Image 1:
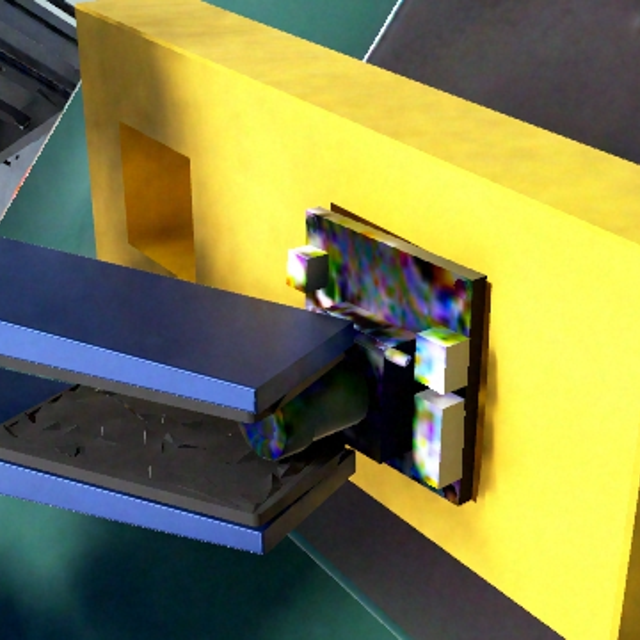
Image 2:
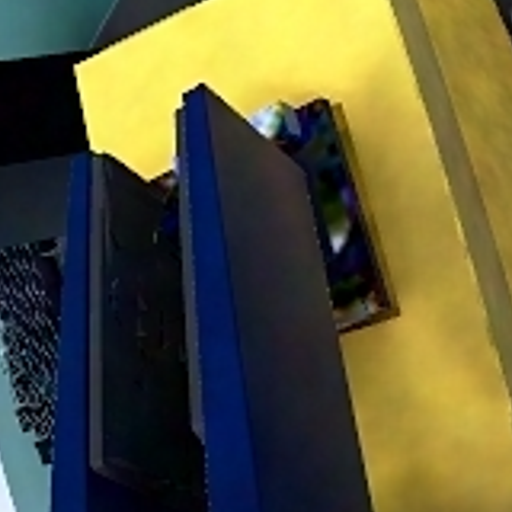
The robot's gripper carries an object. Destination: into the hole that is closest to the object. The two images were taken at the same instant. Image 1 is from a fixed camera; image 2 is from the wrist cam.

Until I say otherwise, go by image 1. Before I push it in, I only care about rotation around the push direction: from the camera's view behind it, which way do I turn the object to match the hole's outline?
Clockwise

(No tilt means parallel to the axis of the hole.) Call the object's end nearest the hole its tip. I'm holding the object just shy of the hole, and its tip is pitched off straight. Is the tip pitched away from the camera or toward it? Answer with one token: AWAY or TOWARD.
AWAY

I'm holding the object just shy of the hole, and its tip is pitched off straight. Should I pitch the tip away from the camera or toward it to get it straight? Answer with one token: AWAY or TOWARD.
TOWARD
